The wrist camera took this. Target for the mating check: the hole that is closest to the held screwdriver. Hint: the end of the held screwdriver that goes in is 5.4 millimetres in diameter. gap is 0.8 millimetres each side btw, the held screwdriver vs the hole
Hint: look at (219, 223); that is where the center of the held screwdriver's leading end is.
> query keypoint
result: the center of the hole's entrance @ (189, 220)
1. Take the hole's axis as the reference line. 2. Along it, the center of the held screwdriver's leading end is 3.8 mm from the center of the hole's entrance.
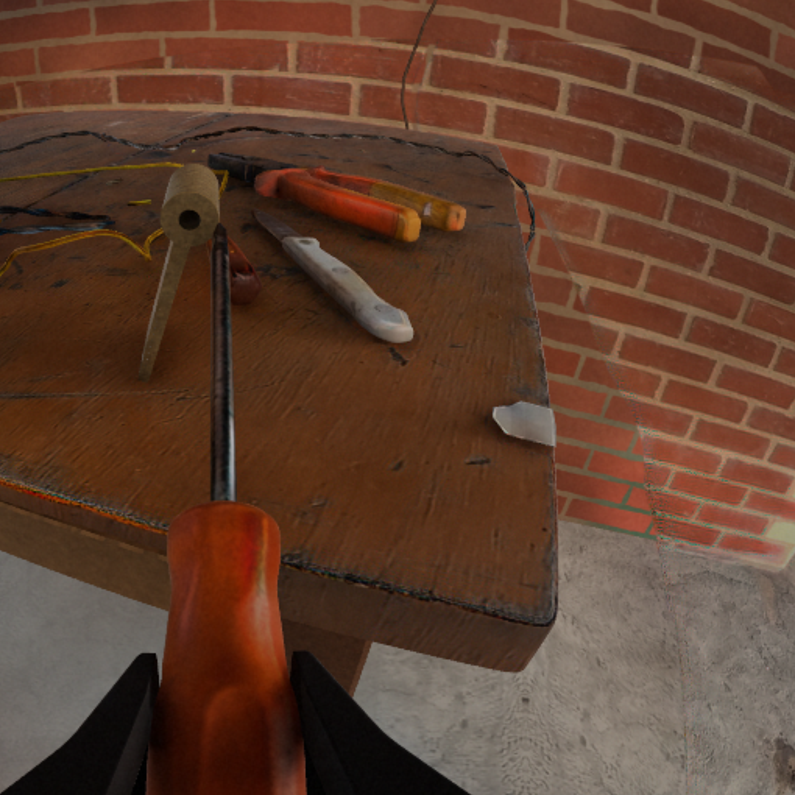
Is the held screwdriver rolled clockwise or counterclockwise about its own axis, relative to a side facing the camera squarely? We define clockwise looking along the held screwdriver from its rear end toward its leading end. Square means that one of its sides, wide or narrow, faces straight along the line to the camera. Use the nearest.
Clockwise
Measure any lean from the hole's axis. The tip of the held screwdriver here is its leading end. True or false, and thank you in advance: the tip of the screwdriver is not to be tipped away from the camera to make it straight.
False
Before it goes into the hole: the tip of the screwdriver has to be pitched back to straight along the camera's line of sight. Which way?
Away from the lens
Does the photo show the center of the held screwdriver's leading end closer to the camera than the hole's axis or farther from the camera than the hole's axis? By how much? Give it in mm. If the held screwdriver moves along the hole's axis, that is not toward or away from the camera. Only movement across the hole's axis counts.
0.5 mm closer
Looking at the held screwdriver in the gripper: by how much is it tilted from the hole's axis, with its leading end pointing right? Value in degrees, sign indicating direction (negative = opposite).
-1
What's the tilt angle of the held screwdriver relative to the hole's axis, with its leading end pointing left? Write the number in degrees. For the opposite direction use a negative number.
1
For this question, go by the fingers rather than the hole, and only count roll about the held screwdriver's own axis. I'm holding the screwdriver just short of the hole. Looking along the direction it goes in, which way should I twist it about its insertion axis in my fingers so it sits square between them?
Counterclockwise
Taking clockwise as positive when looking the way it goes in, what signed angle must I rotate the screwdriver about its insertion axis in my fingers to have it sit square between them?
-23°
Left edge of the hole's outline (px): (178, 219)
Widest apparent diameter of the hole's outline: 22 px
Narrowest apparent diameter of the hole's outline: 20 px
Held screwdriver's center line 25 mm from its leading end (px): (220, 270)
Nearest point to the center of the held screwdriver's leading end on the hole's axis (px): (189, 223)
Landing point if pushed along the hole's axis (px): (219, 220)
